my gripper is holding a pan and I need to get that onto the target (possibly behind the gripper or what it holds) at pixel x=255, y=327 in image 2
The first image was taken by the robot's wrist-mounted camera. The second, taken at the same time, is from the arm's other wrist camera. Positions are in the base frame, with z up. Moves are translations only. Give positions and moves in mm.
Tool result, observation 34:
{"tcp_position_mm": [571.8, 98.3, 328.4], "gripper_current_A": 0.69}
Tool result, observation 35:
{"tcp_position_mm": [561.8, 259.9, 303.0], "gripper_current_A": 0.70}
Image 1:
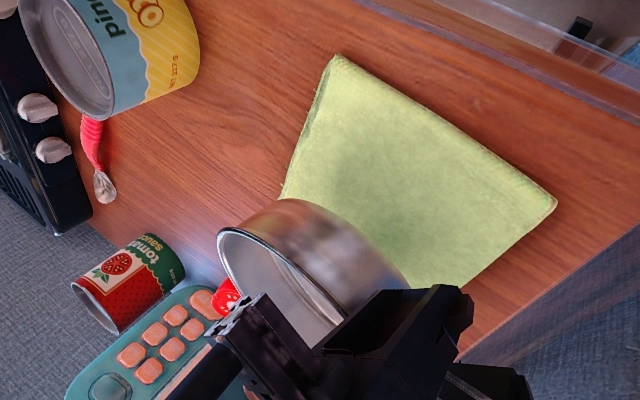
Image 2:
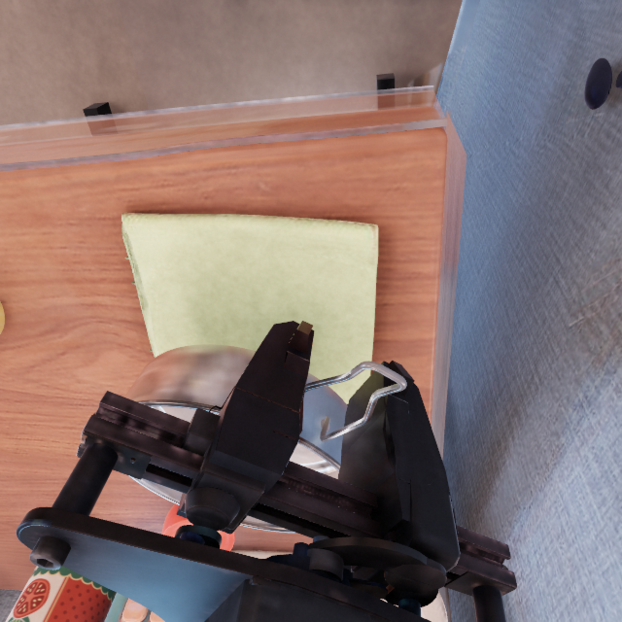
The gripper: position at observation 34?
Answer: [571.8, 98.3, 328.4]
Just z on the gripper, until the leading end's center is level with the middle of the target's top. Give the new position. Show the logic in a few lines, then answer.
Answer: Now at [561.8, 259.9, 303.0]
Move by [0.0, 0.0, -39.5]
x: 561.8 + 0.0 = 561.8
y: 259.9 + 0.0 = 259.9
z: 303.0 - 39.5 = 263.5
Final answer: [561.8, 259.9, 263.5]
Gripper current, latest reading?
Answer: 0.70 A
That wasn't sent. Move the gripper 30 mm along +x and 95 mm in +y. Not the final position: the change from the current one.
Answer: [30.0, 95.0, 0.0]
